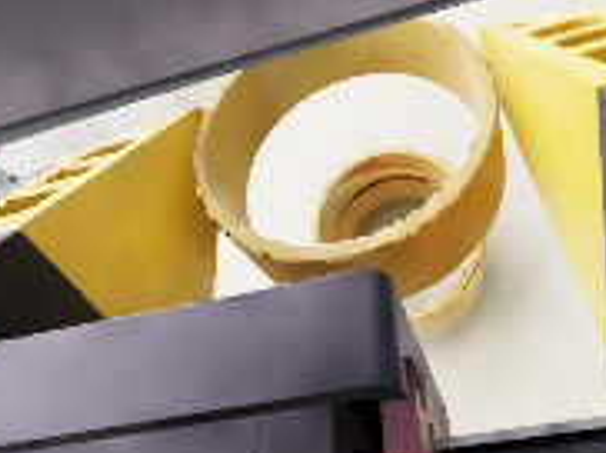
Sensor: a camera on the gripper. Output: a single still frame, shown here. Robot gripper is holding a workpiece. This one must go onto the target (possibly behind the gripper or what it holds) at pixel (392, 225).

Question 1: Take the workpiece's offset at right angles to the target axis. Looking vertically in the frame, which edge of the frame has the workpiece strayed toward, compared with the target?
The bottom edge
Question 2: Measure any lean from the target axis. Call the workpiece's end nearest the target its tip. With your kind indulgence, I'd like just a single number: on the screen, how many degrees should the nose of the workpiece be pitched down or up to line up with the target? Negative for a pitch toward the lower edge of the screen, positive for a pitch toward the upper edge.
+10°
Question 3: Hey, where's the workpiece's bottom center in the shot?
(362, 166)
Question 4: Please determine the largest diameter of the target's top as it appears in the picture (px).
177 px
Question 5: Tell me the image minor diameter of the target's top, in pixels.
172 px
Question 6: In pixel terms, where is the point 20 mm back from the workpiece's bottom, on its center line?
(338, 118)
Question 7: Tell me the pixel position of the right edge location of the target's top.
(483, 217)
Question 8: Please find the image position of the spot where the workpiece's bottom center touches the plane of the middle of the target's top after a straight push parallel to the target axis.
(413, 250)
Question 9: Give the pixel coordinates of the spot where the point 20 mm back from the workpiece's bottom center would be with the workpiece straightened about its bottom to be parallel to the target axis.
(339, 131)
